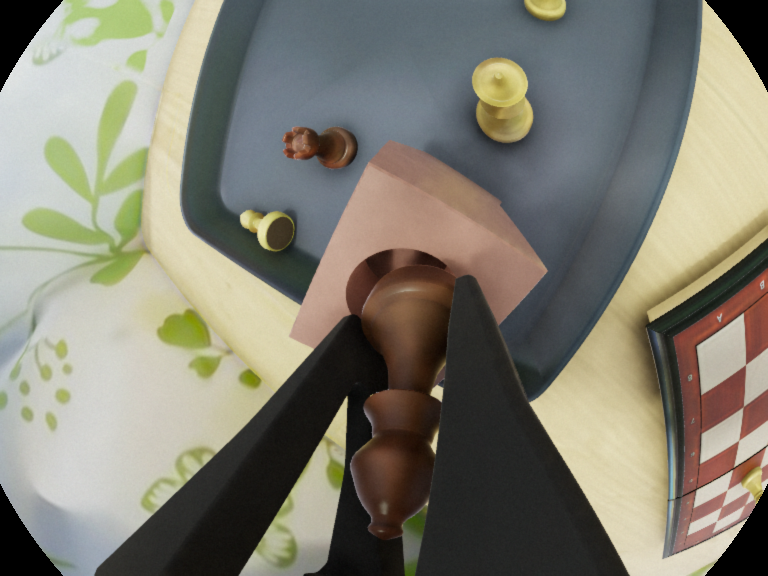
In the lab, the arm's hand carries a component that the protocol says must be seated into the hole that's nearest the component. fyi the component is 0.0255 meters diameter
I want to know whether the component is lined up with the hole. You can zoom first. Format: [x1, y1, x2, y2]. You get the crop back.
[180, 116, 640, 576]
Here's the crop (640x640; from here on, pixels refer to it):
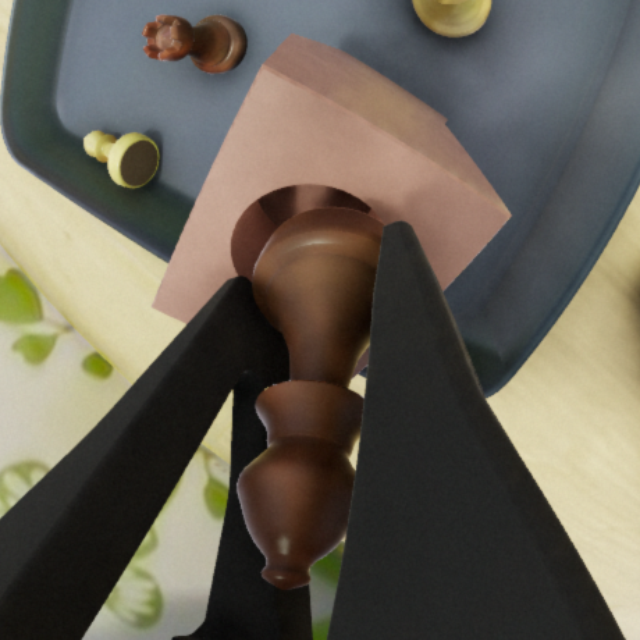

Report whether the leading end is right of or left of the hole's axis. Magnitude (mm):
right, 4 mm

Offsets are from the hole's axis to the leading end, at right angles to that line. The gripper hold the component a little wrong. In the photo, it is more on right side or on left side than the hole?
Right side

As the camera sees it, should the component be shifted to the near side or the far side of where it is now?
the far side

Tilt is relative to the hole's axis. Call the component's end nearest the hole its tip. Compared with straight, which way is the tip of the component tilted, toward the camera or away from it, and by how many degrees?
Toward the camera, 1.5°

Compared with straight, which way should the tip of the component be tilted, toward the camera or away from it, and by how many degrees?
Away from the camera, 1.5°
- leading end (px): (335, 266)
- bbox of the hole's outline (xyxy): [230, 184, 390, 315]
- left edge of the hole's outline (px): (230, 253)
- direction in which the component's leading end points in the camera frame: [0.18, -0.57, 0.80]
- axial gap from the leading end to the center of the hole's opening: 3 mm
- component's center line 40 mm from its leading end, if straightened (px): (329, 501)
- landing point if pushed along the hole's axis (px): (335, 255)
